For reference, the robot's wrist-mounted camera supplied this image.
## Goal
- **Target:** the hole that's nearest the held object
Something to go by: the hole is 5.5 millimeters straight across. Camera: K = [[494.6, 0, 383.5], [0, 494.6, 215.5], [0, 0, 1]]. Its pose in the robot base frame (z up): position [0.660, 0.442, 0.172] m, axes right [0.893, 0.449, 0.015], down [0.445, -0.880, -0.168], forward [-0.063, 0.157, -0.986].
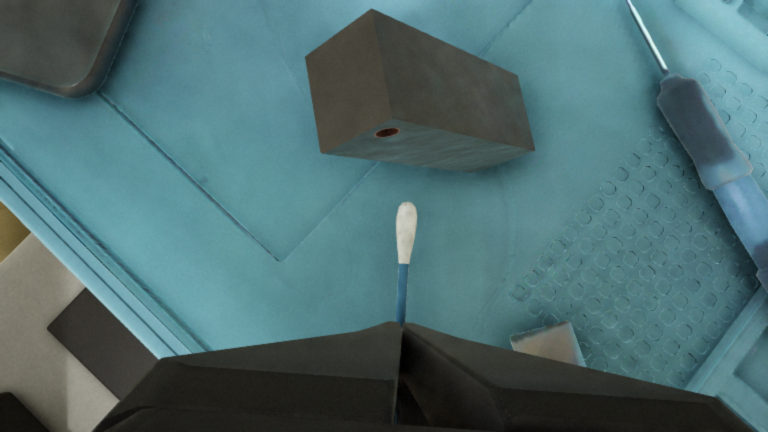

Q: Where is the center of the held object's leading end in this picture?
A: [407, 201]
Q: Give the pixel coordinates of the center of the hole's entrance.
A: [387, 132]
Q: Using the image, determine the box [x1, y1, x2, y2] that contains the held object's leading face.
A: [399, 199, 416, 203]
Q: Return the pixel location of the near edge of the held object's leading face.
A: [407, 199]
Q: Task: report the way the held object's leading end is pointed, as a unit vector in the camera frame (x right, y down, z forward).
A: [0.07, -0.98, 0.17]
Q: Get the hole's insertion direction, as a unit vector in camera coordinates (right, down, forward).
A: [-0.18, -0.97, 0.16]
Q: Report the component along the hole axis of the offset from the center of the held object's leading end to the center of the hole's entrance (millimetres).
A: 17
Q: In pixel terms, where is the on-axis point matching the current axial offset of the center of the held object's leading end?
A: [400, 201]
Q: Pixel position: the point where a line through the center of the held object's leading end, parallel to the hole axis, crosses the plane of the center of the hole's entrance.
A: [394, 134]
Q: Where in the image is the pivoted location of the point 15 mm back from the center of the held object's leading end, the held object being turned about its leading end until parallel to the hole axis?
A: [419, 265]
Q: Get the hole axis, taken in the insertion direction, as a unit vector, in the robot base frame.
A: [-0.60, 0.80, 0.00]
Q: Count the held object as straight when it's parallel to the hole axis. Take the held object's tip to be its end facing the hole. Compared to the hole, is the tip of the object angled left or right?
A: Right.
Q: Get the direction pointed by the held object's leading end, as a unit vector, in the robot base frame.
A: [-0.38, 0.92, -0.01]
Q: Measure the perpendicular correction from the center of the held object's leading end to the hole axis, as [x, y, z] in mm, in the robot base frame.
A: [-1.5, -1.2, 2.0]
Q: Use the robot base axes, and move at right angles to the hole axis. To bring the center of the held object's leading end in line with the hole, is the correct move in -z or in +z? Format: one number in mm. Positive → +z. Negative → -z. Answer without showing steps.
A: 2
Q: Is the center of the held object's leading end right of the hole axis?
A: Yes
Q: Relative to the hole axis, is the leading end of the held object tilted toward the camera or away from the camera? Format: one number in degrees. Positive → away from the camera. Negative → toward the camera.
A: 2
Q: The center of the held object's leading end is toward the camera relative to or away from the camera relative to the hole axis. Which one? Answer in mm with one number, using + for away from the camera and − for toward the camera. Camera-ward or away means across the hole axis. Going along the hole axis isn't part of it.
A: 2
